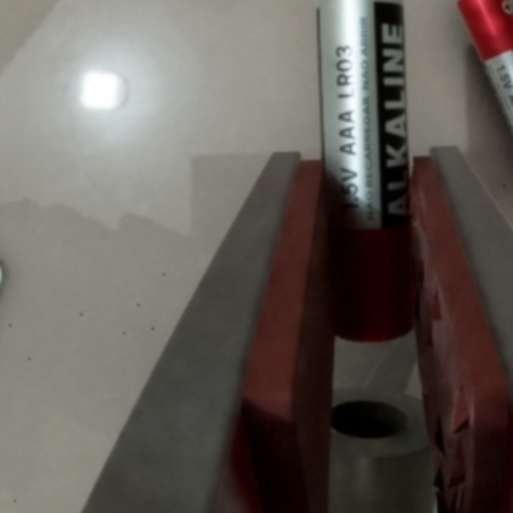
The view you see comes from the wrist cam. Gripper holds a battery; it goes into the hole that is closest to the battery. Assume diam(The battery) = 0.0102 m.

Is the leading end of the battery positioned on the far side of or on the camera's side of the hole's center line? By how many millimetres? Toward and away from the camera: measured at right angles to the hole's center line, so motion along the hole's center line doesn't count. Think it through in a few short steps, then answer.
Leading end at (372,337), hole at (367,418)
Gap along the axis ≈ 12.8 mm
Pushed straight in, it lands at (367,428)
Its miss has a component of 9.9 px towards the camera
Scale that way ≈ 3.53 px/mm
Offset = 9.9 / 3.53 = 2.8 mm
=> Camera's side, 2.8 mm

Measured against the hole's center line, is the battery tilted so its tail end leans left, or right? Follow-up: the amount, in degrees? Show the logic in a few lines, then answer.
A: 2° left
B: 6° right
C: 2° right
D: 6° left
Leading end at (372,337)
30 mm back along its center line: (362,89)
If it were straight, that would be at (387,89)
The difference has a component of 25.0 px left
At about 8.65 px/mm, that's 25.0 / 8.65 = 2.9 mm
Its tail end leans asin(2.9 / 30) = 6° that way, so its leading end points right
=> D

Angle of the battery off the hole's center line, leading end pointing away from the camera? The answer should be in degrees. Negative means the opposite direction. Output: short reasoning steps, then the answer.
If it were straight, the battery would be seen about 70° from end-on
It's seen about 69° from end-on
Its tail end leans 70 - 69 = 1° towards the camera, so its leading end points away from the camera
=> 1
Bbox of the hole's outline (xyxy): [325, 400, 408, 438]
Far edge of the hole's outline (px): (368,400)
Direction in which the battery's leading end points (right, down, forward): [0.04, 0.99, 0.10]
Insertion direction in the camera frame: [-0.06, 0.99, 0.09]
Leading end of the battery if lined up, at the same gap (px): (372,329)
